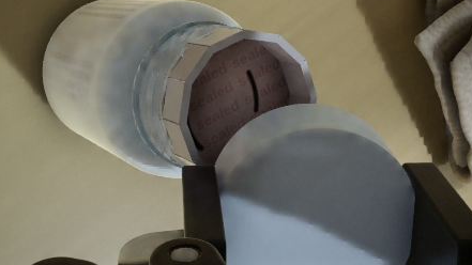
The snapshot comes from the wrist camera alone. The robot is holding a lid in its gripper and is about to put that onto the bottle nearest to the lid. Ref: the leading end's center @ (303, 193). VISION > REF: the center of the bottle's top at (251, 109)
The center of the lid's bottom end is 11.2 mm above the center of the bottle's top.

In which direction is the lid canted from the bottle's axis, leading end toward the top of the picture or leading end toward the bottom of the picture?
Up
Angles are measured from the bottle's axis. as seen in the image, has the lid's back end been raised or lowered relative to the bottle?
it's been lowered.
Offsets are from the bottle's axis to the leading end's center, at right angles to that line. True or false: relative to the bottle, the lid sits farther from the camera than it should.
True
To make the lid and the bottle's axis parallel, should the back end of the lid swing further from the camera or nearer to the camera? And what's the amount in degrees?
Further, 21°
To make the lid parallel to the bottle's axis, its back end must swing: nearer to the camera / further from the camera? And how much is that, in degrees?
Further, 21°
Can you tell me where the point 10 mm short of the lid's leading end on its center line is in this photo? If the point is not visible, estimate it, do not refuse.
(310, 212)
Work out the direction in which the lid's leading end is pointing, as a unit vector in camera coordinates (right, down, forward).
[-0.02, -0.27, 0.96]
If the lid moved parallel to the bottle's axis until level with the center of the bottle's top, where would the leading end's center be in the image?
(277, 182)
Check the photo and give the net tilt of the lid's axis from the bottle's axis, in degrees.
27°
